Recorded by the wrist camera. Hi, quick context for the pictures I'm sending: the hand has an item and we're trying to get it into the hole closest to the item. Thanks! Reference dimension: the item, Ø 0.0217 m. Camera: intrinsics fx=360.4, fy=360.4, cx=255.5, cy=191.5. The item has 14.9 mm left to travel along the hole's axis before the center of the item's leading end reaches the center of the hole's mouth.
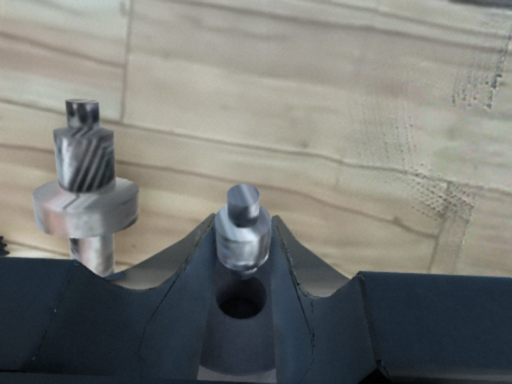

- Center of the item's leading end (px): (242, 267)
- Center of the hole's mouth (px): (241, 294)
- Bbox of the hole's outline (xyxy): [215, 272, 266, 319]
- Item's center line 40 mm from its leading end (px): (243, 200)
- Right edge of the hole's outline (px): (266, 297)
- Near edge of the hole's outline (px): (238, 319)
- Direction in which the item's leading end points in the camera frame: [-0.03, 0.76, 0.65]
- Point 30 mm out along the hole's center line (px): (245, 255)
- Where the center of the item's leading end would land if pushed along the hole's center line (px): (241, 285)
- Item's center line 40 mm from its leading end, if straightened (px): (249, 204)

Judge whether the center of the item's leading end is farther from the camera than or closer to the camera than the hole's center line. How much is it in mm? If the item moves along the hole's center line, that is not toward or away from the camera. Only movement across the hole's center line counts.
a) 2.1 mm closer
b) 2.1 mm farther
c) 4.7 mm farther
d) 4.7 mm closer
c

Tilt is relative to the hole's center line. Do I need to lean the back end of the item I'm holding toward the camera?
Yes.

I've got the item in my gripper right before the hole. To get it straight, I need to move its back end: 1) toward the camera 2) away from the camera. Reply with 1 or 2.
1

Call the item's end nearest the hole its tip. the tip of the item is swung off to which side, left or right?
right
